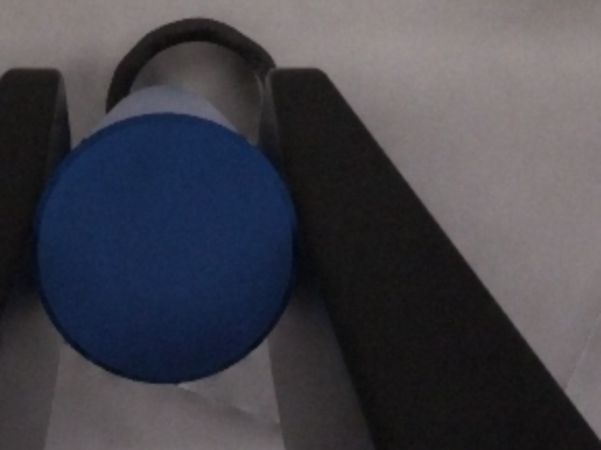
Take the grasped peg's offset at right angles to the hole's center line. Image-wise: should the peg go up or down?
Up

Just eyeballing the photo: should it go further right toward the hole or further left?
It should go further right.

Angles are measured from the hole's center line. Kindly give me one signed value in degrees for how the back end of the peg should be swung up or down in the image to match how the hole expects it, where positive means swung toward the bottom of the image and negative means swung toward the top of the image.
+7°

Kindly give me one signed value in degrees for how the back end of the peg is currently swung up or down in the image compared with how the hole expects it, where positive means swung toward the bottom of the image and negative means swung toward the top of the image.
-7°

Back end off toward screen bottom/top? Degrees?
Toward screen top, 7°
